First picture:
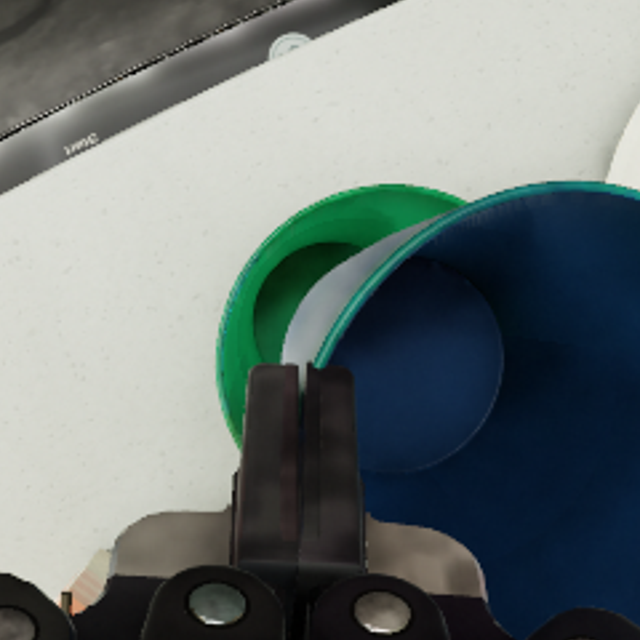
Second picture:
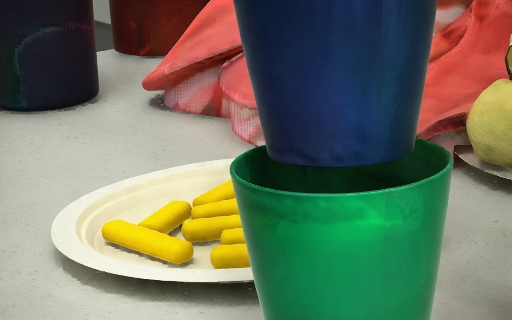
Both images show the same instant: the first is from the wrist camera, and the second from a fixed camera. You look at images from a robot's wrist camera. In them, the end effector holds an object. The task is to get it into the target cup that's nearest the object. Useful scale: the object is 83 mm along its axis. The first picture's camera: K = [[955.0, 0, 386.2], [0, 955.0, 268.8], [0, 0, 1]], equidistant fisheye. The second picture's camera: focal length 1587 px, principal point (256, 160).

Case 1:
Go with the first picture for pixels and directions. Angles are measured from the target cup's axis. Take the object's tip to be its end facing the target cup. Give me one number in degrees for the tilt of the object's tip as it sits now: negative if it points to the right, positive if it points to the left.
+3.0°
